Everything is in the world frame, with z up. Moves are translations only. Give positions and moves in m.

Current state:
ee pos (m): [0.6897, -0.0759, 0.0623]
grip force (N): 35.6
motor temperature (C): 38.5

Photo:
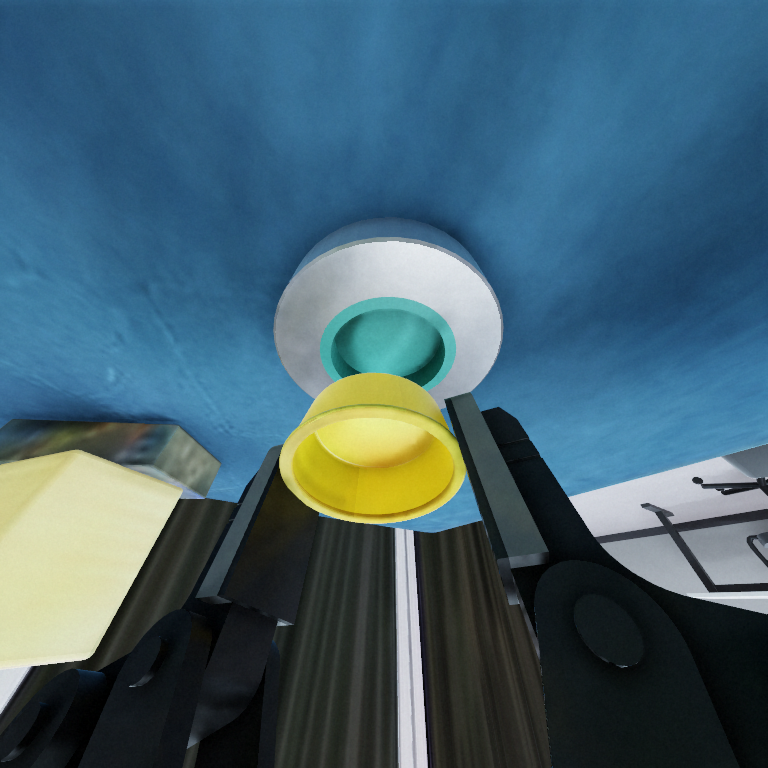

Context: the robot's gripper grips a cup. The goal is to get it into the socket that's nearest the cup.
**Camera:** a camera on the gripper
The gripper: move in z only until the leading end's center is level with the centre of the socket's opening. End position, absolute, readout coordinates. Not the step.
[0.6897, -0.0759, 0.0302]
